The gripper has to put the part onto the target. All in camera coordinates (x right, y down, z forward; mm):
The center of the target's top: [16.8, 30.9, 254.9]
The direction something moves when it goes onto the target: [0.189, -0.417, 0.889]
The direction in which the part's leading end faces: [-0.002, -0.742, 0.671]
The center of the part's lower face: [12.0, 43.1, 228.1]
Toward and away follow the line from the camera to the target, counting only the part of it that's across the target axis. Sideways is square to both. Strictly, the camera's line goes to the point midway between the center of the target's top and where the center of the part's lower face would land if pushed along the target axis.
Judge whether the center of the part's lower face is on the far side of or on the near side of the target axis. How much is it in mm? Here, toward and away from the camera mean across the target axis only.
near side, 0.4 mm
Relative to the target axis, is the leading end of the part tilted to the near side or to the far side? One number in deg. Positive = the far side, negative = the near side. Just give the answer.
-21.1
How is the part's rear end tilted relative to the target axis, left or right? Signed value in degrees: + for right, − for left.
13.9
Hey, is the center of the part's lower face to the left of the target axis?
no
